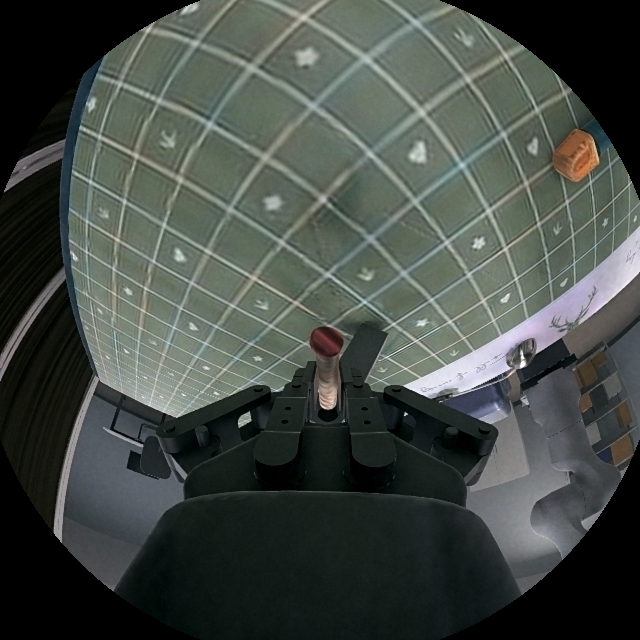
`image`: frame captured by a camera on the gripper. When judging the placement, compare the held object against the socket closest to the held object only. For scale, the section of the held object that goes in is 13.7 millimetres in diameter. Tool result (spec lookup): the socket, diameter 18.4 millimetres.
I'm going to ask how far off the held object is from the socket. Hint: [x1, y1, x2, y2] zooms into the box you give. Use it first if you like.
[270, 340, 370, 440]
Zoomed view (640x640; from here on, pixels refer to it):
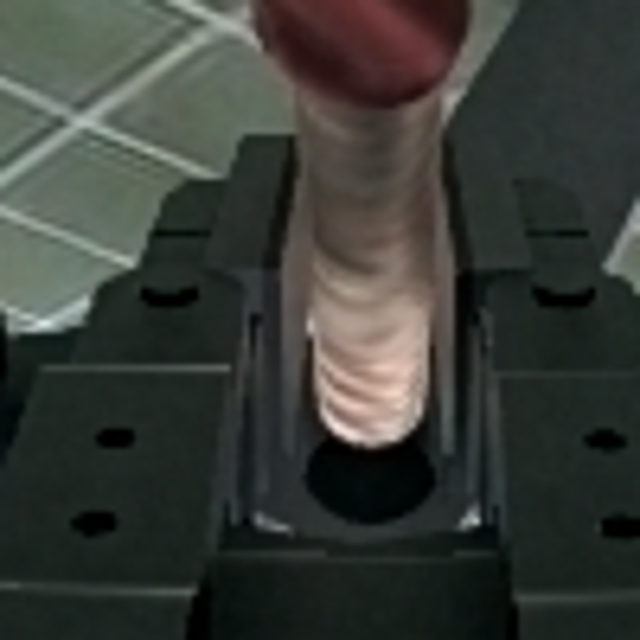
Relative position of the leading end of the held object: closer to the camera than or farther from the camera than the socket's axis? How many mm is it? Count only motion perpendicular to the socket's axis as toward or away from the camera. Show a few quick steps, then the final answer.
Leading end at (371, 399), socket at (370, 459)
Gap along the axis ≈ 8.4 mm
Pushed straight in, it lands at (370, 422)
Its miss has a component of 37.4 px farther from the camera
Scale that way ≈ 6.97 px/mm
Offset = 37.4 / 6.97 = 5.4 mm
Answer: 5.4 mm farther
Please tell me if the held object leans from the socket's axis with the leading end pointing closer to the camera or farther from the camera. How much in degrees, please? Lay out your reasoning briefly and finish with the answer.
If it were straight, the held object would be seen about 22° from end-on
It's seen about 24° from end-on
Its back end leans 24 - 22 = 2° farther from the camera, so its leading end points closer to the camera
Answer: 2° closer
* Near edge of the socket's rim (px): (367, 526)
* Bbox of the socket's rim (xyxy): [300, 395, 440, 524]
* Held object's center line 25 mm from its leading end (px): (371, 309)
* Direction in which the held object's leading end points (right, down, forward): [0.03, 0.70, 0.71]
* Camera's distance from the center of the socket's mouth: 20.2 cm
